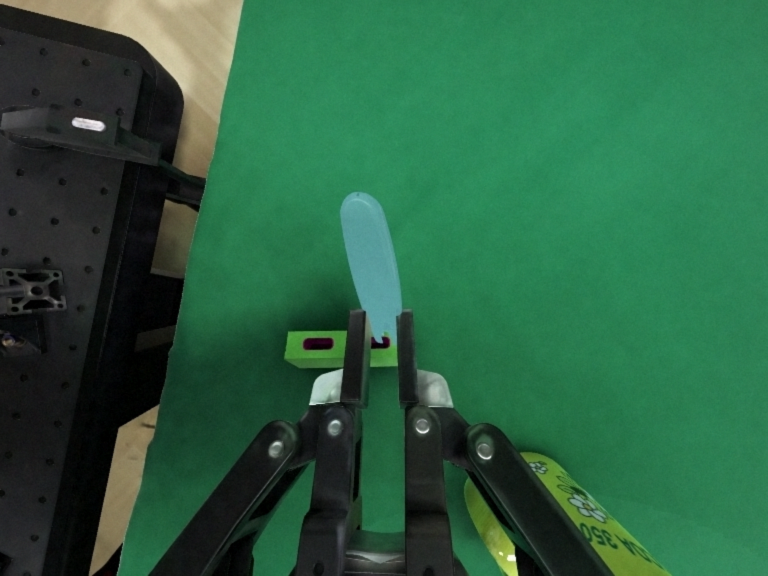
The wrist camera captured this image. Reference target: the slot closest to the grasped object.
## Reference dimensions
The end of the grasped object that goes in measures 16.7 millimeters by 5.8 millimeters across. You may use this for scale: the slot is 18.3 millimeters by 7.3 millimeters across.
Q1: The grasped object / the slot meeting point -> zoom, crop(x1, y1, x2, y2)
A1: crop(330, 280, 430, 380)
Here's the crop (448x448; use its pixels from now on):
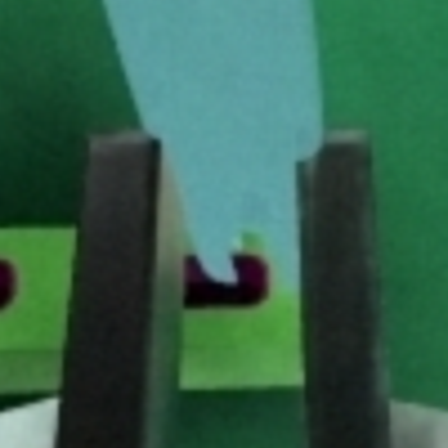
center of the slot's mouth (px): [202, 281]
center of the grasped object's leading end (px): [262, 266]
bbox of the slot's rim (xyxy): [139, 256, 264, 306]
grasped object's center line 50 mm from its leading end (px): [234, 135]
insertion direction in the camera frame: [-0.02, 0.45, 0.89]
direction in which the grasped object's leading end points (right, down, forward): [0.07, 0.44, 0.89]
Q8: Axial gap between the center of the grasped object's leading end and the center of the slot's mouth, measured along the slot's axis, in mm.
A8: Unclear when looking along the axis: roughly 6 to 24 mm. A look from the side would settle it.
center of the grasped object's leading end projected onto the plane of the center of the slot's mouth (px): [259, 286]
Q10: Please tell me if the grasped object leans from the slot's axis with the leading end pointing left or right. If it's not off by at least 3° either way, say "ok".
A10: right
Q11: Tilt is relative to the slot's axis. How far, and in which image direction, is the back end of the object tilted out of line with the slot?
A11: 5° to the left
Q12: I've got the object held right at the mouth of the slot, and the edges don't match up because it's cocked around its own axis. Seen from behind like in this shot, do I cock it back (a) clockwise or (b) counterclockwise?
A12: b
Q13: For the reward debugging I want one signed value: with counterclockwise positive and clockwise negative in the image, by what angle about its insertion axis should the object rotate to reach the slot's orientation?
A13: 11°
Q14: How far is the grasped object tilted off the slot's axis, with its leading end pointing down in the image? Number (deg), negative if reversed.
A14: -1
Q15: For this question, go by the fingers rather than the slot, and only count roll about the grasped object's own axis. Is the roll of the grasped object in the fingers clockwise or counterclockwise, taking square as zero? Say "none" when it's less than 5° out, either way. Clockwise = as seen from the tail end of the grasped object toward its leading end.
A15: clockwise
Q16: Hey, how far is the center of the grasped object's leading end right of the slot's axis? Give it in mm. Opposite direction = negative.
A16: 8.4
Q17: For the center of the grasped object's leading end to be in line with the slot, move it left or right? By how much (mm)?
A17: left, 8.4 mm
